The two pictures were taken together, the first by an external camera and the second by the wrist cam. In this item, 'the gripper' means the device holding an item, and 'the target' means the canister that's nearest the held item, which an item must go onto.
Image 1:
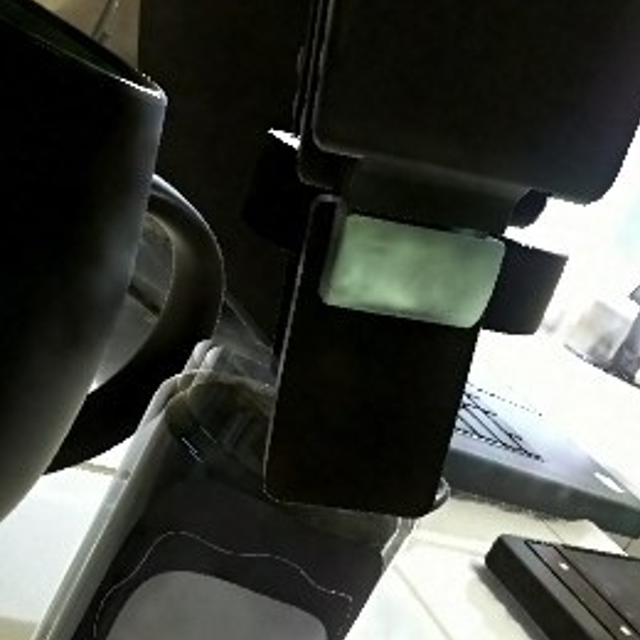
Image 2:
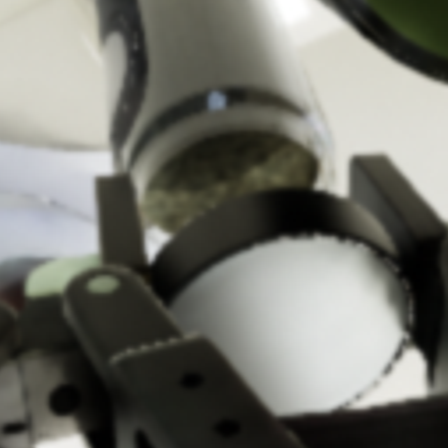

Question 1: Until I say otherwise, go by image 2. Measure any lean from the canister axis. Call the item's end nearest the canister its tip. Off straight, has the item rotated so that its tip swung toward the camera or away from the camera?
Away from the camera

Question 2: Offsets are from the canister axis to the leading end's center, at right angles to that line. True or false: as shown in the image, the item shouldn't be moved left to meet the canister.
False

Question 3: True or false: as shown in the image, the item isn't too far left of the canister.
True

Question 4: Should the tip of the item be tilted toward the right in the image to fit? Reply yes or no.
yes

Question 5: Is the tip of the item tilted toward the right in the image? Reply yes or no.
no
